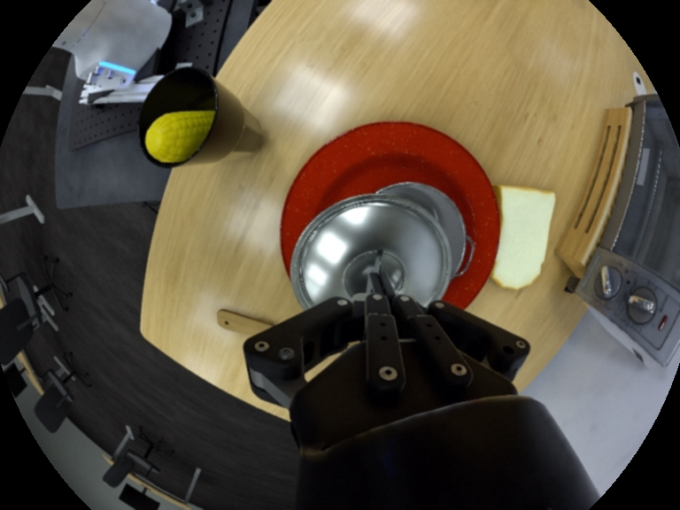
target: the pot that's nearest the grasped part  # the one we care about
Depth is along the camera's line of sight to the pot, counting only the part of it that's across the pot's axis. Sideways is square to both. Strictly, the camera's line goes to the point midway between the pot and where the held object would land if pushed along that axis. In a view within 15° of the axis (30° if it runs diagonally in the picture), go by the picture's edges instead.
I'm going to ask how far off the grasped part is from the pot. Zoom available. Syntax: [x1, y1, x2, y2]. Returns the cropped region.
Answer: [190, 80, 520, 410]
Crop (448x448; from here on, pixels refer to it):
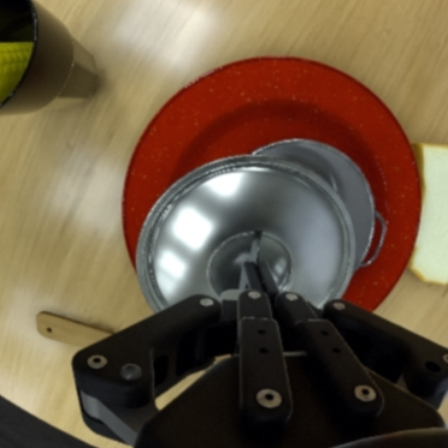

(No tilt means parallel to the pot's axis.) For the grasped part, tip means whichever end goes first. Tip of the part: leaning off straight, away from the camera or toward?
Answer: Toward
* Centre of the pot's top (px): (297,228)
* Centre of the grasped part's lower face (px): (249,264)
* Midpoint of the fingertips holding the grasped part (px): (252,277)
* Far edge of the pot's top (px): (330,294)
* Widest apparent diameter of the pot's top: 172 px
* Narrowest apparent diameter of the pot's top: 160 px
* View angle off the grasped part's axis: 30°
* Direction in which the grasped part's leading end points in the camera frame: [-0.01, -0.41, 0.91]
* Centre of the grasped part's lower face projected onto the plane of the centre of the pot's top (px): (241,237)
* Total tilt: 6°
